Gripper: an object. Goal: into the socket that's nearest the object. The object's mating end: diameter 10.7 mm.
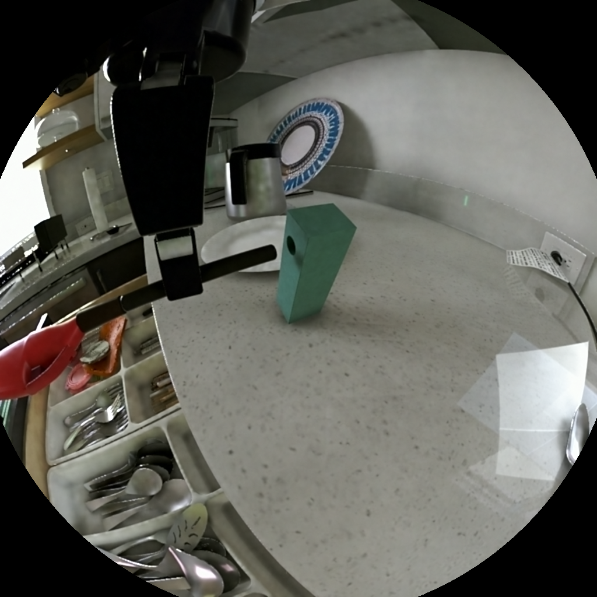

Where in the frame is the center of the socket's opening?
(291, 245)

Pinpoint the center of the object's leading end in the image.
(274, 251)

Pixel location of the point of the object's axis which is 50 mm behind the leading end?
(199, 274)

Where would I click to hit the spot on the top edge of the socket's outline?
(288, 235)

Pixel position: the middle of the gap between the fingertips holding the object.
(184, 288)

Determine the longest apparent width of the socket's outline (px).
20 px

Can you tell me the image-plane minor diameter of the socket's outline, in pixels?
8 px

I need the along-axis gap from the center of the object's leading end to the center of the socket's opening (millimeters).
11 mm

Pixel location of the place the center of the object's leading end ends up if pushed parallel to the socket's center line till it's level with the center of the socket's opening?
(290, 247)

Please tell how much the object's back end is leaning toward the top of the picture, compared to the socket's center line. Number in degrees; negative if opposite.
-1

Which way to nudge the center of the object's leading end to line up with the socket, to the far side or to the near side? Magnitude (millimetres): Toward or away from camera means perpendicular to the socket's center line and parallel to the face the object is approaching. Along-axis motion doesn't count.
near side, 2 mm

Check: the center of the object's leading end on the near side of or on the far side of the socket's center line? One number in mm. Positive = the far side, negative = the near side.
2

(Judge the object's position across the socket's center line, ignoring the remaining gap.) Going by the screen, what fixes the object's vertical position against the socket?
Bring it higher

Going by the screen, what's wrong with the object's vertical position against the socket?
It's low
